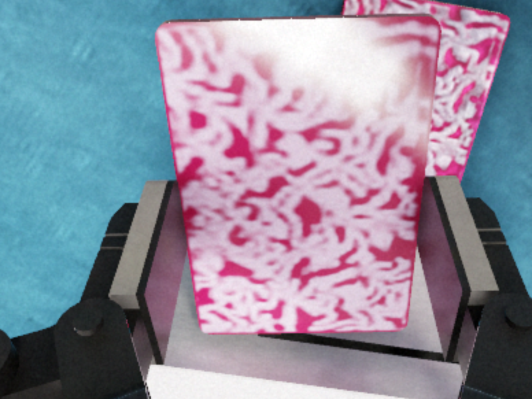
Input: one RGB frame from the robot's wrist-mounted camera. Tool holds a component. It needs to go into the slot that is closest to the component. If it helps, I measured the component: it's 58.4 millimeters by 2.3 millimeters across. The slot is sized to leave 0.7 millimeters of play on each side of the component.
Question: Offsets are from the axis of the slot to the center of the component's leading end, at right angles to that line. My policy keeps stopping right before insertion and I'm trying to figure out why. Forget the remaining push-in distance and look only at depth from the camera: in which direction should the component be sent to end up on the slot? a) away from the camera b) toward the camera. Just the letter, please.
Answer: a
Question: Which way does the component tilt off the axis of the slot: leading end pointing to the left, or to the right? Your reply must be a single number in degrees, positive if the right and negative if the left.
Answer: 9
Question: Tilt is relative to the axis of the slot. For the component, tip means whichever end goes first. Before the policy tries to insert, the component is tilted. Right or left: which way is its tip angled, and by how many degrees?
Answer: Right, 9 degrees
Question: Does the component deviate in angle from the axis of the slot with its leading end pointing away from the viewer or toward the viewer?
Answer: Away
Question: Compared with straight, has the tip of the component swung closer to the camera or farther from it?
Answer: farther
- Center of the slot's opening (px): (372, 347)
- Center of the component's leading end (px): (303, 330)
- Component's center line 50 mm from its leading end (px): (300, 179)
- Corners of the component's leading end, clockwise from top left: (203, 328), (403, 325), (404, 331), (202, 334)
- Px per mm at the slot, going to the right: 3.3
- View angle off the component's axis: 44 deg
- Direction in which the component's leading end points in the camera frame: [0.03, 0.84, 0.54]
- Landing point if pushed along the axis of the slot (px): (298, 353)
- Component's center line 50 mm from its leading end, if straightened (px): (338, 169)
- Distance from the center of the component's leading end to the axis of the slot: 24.4 mm
